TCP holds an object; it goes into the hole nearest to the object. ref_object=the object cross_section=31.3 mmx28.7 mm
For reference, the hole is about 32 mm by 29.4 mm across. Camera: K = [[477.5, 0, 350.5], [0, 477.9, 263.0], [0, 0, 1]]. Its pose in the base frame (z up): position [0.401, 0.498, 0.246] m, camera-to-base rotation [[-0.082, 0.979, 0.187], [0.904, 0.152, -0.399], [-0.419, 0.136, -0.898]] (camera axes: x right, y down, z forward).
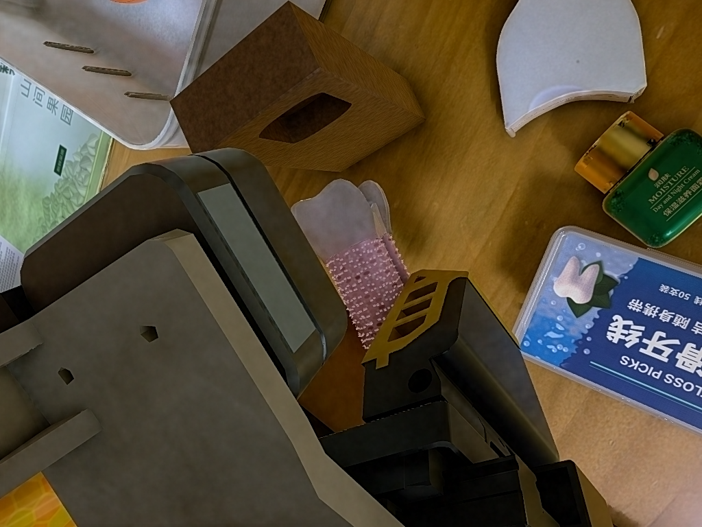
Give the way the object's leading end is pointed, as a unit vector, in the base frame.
[-0.84, -0.54, 0.01]
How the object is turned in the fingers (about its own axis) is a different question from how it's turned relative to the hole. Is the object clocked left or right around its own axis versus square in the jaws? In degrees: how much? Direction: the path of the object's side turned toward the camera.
right, 1.3 deg
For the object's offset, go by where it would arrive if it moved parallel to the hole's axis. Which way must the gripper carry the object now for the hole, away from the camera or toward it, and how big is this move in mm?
Toward the camera, 2.0 mm.
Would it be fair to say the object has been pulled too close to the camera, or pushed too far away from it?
pushed
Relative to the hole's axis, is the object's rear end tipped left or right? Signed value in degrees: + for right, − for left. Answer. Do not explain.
+0.3
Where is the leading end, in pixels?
x=332, y=191
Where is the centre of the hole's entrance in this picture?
x=306, y=120
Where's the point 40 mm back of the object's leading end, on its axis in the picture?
x=378, y=290
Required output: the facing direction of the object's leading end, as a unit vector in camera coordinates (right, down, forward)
[-0.42, -0.91, 0.05]
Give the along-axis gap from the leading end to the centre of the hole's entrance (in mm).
27.4 mm
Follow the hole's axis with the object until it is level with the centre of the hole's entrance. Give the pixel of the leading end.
x=301, y=124
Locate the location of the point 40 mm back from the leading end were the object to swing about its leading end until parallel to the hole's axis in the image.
x=377, y=290
